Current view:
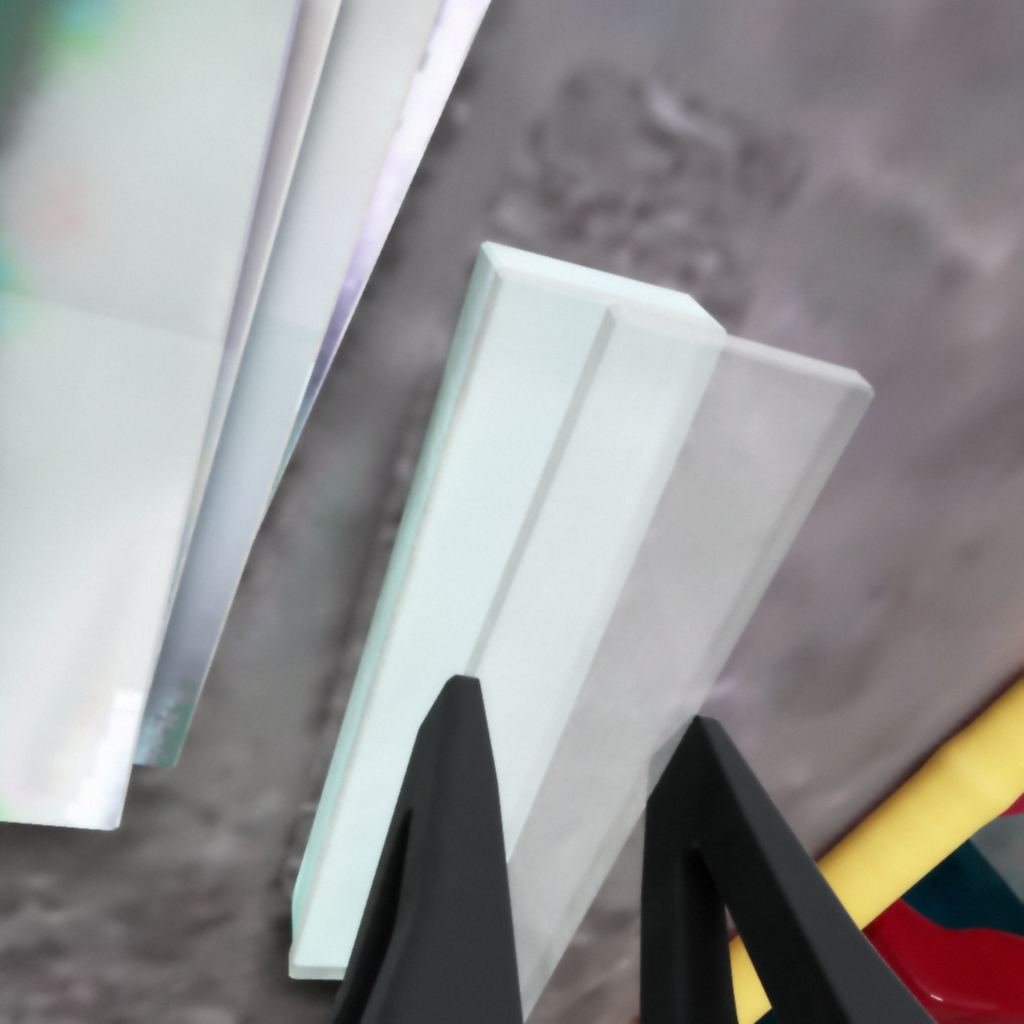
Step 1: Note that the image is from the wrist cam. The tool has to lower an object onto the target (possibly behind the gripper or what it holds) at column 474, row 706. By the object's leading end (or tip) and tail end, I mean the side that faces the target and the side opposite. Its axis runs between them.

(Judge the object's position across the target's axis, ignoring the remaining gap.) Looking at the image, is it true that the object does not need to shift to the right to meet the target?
Yes
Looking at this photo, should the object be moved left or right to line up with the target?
It should be moved left.
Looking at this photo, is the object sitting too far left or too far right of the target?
It's sitting too far right.
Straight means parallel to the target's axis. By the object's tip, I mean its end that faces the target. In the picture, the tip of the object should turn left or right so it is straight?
left
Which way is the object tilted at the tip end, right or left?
Right
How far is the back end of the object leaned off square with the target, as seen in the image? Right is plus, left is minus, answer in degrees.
-4°
